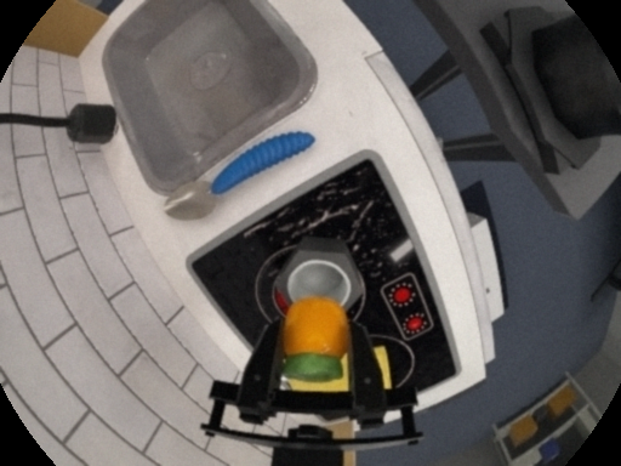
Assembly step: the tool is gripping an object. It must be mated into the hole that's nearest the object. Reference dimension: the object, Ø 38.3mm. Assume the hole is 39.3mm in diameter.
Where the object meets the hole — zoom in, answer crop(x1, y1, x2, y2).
crop(230, 250, 410, 430)
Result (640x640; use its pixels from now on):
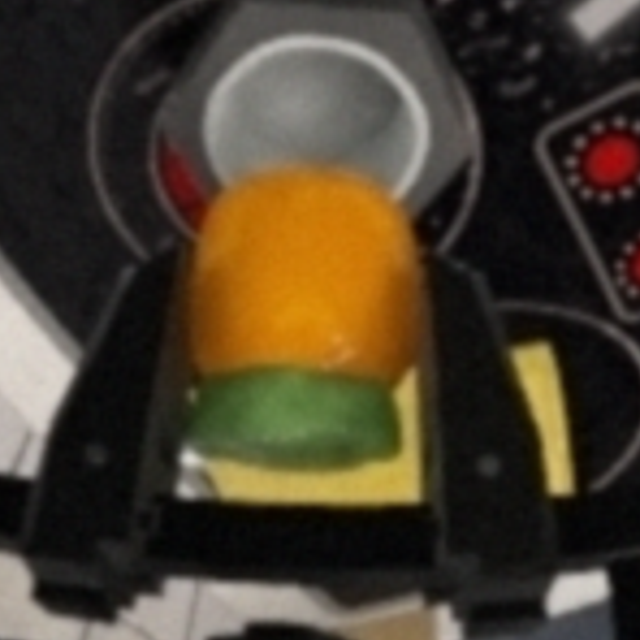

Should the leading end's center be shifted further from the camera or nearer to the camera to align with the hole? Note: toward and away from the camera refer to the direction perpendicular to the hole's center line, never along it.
Nearer

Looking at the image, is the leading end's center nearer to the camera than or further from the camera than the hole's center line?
Further

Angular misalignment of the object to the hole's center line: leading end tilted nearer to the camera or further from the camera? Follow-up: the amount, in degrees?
Nearer, 30°

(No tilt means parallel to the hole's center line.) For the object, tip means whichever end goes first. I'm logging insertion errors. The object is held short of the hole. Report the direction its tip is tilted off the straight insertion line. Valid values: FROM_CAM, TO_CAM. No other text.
TO_CAM
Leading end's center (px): (311,200)
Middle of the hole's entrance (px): (315,138)
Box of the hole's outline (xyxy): [215, 46, 417, 221]
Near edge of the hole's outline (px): (324,45)
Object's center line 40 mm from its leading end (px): (297,420)
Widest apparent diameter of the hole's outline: 203 px
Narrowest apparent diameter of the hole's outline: 173 px
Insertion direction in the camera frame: [0.08, -0.27, 0.96]
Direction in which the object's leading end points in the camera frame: [0.07, -0.71, 0.70]
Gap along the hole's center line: 17.9 mm
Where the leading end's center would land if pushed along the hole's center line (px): (316,151)
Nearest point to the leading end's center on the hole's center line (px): (310,187)
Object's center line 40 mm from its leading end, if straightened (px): (294,354)
